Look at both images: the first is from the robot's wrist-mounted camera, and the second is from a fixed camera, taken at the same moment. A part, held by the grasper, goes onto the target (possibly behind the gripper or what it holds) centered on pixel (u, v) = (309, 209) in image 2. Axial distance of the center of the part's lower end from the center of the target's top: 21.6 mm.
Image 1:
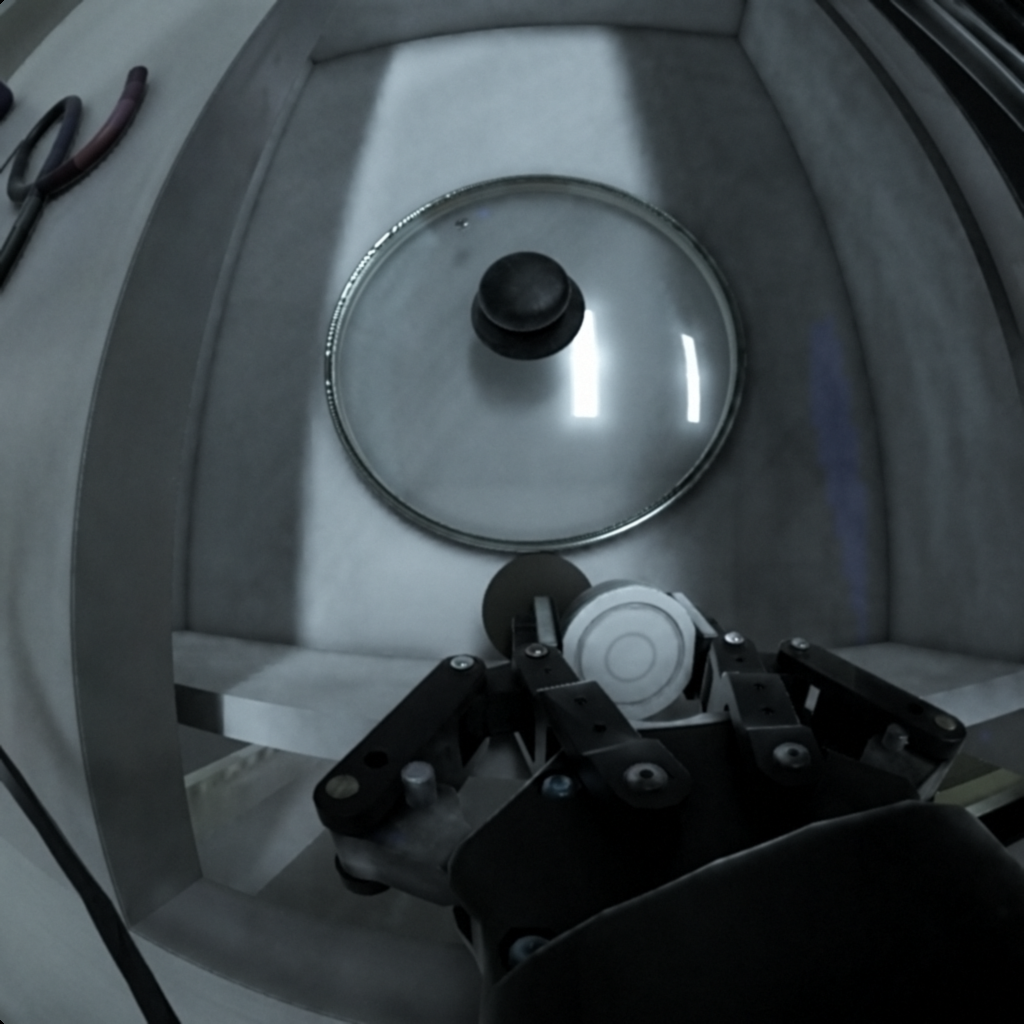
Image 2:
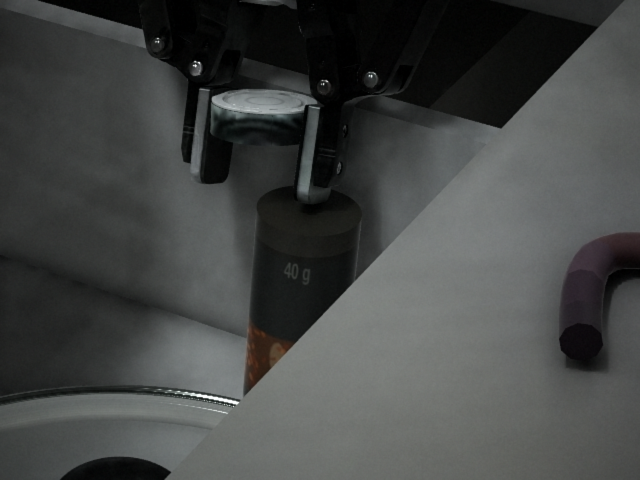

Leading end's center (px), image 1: (620, 643)
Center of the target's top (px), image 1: (539, 611)
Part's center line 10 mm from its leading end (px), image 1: (628, 654)
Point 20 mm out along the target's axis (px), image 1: (536, 616)
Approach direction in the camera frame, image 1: [0.11, 0.13, 0.99]
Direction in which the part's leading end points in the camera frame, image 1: [-0.02, -0.06, 1.00]
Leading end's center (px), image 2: (263, 133)
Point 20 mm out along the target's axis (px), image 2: (313, 163)
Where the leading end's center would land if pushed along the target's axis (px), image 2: (259, 183)
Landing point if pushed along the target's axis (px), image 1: (613, 635)
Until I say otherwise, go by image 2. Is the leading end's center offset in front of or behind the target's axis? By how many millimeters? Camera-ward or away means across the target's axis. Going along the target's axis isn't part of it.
Behind, 18.2 mm
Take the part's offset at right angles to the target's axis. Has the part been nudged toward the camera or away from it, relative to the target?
Away from it
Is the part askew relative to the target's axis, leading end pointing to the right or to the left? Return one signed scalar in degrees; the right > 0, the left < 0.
2
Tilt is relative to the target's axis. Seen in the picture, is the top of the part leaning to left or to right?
left
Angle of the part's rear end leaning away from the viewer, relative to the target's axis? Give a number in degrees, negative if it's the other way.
13
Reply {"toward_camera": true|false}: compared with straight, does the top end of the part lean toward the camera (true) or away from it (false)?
{"toward_camera": false}
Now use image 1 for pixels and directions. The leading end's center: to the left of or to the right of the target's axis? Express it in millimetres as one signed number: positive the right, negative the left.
25.5
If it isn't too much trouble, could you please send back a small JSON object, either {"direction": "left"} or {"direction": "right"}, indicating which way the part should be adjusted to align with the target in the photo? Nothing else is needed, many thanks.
{"direction": "left"}
